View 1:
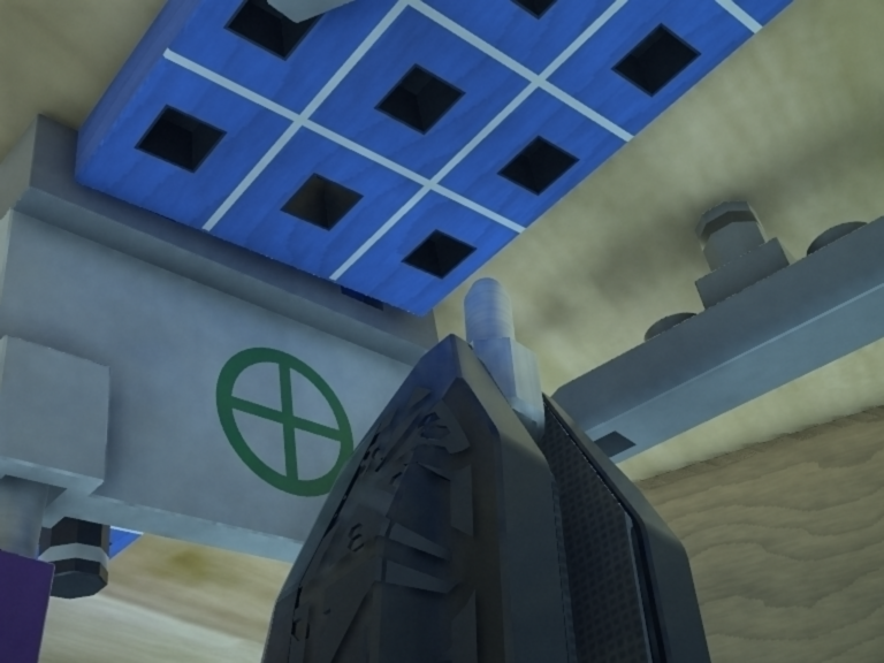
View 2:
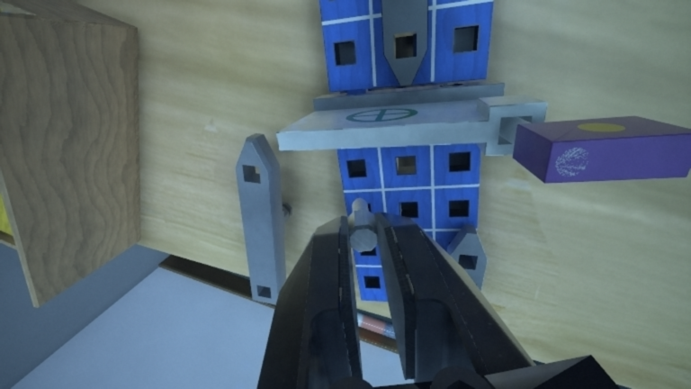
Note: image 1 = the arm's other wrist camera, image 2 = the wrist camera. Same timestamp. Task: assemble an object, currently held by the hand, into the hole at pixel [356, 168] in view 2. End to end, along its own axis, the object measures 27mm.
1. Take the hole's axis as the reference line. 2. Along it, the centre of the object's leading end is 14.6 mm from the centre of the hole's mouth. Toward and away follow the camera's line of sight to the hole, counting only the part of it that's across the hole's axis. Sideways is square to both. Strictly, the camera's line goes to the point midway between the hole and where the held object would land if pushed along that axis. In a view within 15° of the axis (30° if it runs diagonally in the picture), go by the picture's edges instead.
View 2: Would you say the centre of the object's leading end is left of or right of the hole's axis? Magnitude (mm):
7.0 mm right
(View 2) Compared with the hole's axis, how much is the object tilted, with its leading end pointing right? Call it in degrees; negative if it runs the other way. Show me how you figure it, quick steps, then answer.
Leading end at x=359, y=202
20 mm back along its center line: x=362, y=228
If it were straight, that would be at x=350, y=226
The difference has a component of 12.2 px right
At about 2.77 px/mm, that's 12.2 / 2.77 = 4.4 mm
Its rear end leans asin(4.4 / 20) = 13° that way, so its leading end points left
Answer: -13
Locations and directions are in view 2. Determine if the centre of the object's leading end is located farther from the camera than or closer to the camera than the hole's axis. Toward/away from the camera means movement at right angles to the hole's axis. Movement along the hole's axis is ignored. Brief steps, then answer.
View 2: leading end at x=359, y=202, hole at x=356, y=168
View 1: leading end at x=485, y=287, hole at x=439, y=254
Let g be the gap along the axis, d the offset away from view 2's camera, and s the offset to the right in view 2
s ≈ 7.0 mm
In view 2 it looks 11.8 mm out along the axis: 0.38 g + 0.92 d - 0.06 s = 11.8
In view 1 it looks 5.7 mm out along the axis: 0.77 g - 0.14 d - 0.63 s = 5.7
Solving: g = 14.5 mm, d = 7.3 mm
Answer: Farther
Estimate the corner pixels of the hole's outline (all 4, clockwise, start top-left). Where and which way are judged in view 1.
x=403, y=260, x=436, y=231, x=474, y=249, x=441, y=277
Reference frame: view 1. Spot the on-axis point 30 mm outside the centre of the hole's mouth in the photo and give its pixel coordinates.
x=471, y=420
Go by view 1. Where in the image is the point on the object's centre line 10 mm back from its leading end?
x=490, y=337
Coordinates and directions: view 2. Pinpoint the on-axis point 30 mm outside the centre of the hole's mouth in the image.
x=342, y=197
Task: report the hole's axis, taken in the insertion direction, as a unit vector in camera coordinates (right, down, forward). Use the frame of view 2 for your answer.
[0.21, -0.42, 0.88]
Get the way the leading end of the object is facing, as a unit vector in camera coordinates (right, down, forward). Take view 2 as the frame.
[-0.01, -0.46, 0.89]
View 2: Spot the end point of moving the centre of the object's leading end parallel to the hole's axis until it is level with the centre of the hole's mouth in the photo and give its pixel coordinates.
x=364, y=188
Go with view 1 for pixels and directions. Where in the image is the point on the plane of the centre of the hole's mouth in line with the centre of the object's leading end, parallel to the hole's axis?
x=468, y=211
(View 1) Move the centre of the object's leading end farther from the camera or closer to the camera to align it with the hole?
Farther
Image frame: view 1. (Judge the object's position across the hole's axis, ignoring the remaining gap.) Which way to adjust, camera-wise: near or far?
Far.
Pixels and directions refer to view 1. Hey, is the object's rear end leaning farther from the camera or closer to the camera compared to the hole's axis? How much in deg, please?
12° closer
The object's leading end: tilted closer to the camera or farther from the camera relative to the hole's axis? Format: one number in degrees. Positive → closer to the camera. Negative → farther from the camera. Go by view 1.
-12
